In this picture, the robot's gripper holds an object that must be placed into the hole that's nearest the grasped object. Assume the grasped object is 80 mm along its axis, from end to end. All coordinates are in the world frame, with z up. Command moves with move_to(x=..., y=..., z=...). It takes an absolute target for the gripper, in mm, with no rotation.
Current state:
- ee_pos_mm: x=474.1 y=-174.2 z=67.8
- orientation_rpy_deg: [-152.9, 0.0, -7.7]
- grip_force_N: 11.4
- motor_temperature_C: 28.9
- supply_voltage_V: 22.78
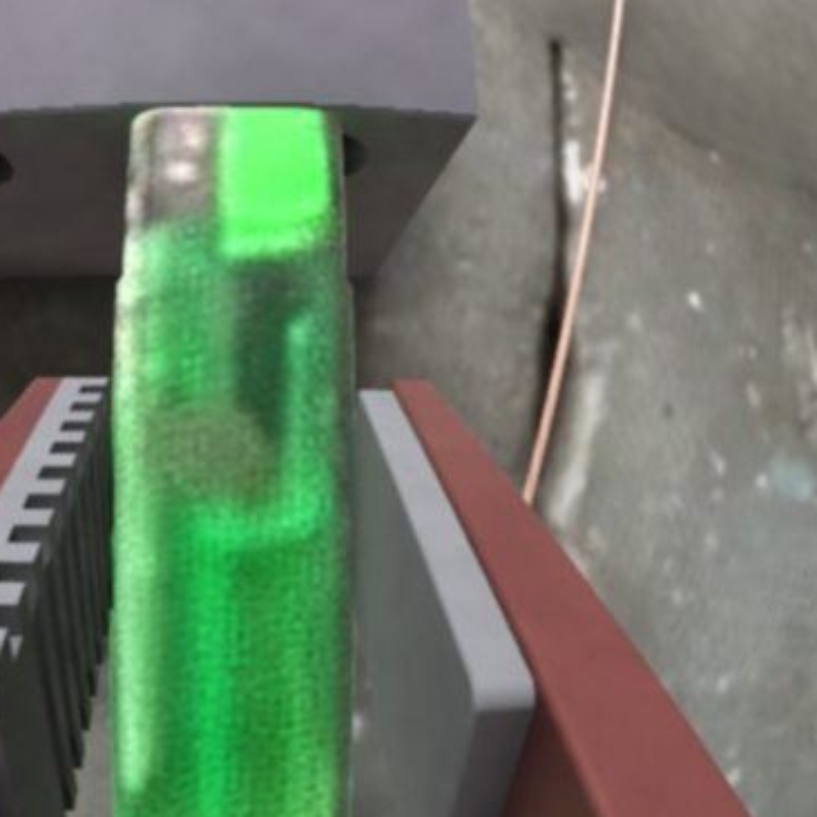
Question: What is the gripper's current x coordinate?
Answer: 474.1
